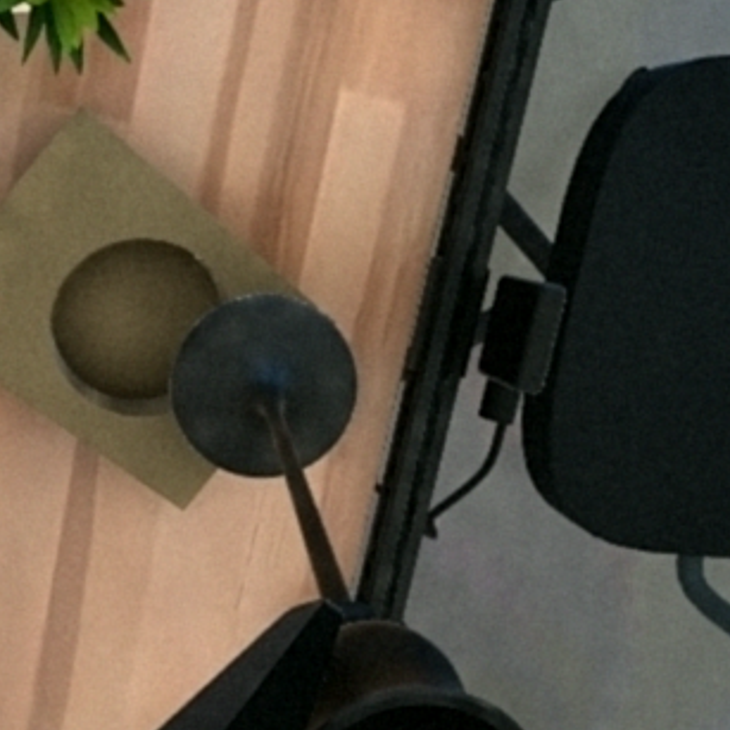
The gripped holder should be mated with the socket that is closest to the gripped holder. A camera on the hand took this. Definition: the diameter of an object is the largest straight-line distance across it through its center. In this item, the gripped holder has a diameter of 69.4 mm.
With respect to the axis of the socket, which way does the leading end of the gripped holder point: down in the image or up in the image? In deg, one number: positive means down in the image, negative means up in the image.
+1

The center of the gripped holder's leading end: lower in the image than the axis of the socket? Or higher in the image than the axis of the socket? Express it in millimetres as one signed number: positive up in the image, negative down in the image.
-18.0

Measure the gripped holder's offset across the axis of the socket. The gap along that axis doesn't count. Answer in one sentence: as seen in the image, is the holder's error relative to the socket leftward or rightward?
Its error is rightward.

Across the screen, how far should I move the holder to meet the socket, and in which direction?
40.0 mm to the left

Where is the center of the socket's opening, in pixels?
(144, 329)

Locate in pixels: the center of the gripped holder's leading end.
(264, 386)

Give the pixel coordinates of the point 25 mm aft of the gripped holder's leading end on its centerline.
(270, 402)

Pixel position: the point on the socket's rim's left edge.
(49, 334)

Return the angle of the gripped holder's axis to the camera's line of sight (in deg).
13

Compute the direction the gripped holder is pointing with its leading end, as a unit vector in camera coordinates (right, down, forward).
[-0.15, -0.19, 0.97]

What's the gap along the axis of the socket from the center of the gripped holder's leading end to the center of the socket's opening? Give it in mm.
Unclear when looking along the axis: probably 29 to 64 mm. A look from the side would settle it.

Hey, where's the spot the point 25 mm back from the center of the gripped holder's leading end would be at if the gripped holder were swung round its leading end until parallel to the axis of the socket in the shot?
(280, 402)

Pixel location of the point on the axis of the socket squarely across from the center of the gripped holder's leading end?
(153, 344)

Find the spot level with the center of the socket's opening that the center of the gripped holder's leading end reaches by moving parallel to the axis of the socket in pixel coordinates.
(246, 368)
